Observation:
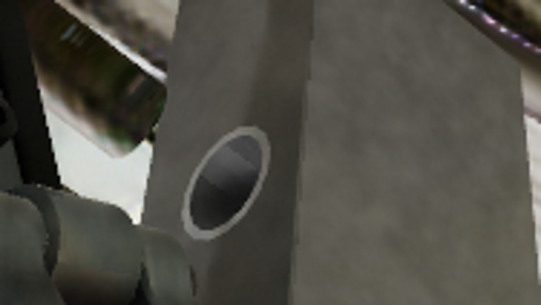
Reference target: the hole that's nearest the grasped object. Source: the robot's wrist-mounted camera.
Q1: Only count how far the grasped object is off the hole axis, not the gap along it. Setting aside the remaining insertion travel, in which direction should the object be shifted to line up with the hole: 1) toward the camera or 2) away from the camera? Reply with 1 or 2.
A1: 2

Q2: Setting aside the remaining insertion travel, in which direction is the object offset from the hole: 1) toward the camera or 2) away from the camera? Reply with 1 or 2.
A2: 1

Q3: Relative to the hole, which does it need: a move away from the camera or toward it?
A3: away
